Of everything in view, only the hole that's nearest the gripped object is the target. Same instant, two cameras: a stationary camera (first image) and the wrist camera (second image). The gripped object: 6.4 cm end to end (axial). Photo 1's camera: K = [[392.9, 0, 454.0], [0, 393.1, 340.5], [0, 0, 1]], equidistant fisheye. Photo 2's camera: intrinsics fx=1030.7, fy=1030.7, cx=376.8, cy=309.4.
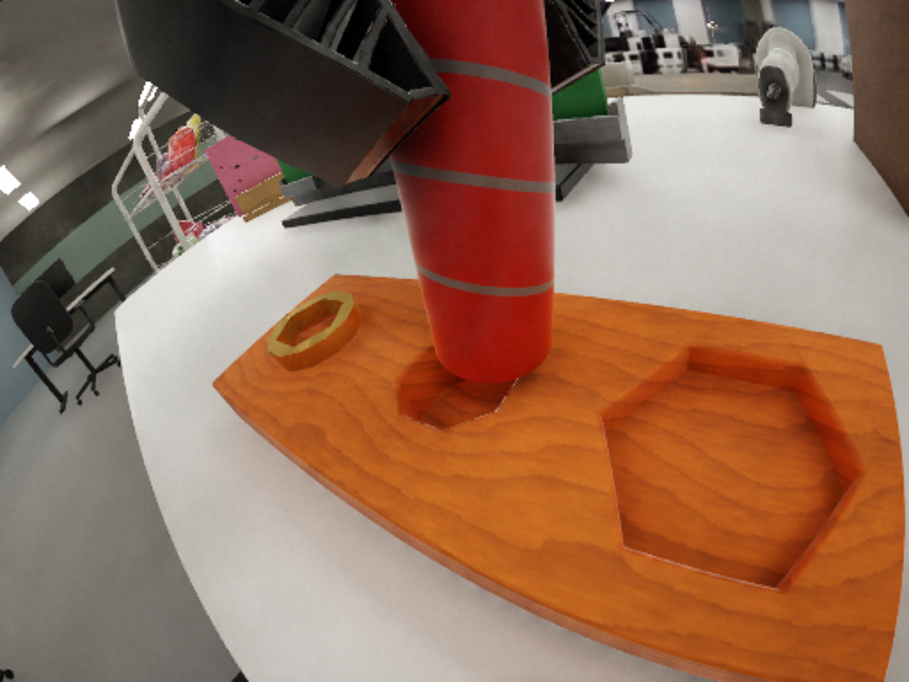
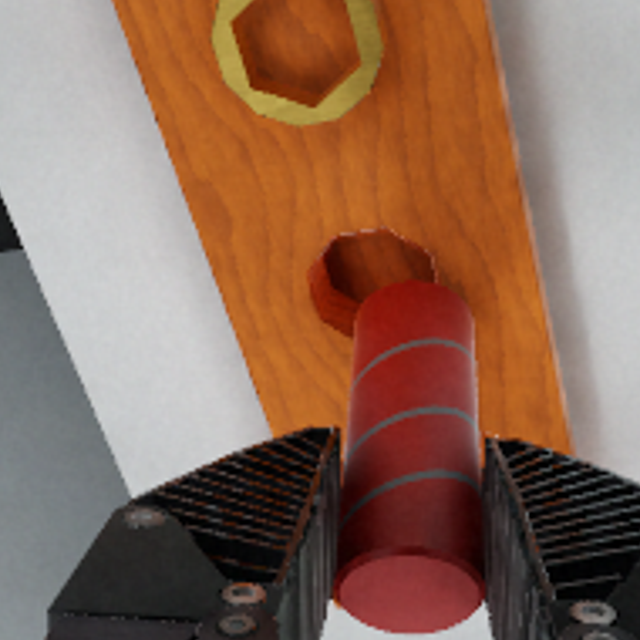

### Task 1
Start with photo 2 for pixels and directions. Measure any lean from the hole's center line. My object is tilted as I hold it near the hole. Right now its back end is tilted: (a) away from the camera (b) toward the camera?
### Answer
a

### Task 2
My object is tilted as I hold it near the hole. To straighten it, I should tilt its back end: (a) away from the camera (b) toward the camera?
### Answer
b

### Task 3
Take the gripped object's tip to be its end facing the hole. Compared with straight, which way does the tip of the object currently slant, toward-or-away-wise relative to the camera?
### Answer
Toward the camera

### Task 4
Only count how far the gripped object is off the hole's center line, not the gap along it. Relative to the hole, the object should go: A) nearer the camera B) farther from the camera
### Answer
A

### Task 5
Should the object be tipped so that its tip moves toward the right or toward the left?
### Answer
Its tip should move toward the right.

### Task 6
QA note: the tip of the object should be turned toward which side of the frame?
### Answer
Right

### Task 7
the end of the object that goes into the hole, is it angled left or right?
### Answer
left

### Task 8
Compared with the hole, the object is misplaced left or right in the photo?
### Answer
Right
